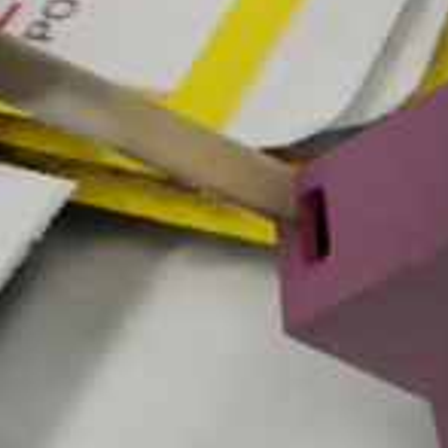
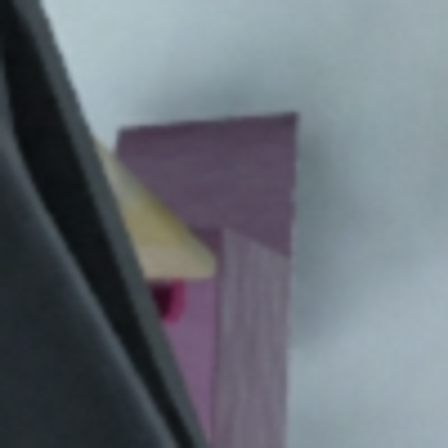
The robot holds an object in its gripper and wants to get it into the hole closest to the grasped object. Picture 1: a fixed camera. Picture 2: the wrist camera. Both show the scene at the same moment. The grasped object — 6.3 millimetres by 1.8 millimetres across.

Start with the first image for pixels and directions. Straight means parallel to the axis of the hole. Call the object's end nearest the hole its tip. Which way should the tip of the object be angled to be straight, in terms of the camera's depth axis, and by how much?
Away from the camera, 5.3°
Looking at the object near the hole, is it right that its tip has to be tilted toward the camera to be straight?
No
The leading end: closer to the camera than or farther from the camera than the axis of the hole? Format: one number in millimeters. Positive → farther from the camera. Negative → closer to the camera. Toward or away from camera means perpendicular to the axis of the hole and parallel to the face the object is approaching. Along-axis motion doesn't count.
4.0
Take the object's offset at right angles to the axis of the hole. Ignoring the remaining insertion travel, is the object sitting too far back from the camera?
Yes.
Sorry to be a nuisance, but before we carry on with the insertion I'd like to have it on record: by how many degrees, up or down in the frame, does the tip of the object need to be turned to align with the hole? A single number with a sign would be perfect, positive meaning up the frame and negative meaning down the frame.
-3.8°
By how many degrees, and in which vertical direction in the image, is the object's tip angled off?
3.8° up
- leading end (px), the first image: (289, 197)
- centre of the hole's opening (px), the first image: (313, 226)
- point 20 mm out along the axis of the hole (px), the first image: (137, 130)
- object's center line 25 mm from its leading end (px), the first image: (39, 83)
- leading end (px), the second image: (170, 265)
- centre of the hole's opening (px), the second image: (118, 294)
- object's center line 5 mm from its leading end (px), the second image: (150, 247)
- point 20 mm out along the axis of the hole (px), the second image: (17, 260)
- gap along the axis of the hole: 0.7 mm
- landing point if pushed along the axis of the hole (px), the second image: (173, 266)
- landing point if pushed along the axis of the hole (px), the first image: (294, 200)
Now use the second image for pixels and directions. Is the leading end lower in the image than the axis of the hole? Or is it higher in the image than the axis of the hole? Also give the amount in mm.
higher, 2.9 mm
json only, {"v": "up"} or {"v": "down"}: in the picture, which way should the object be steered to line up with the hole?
{"v": "down"}
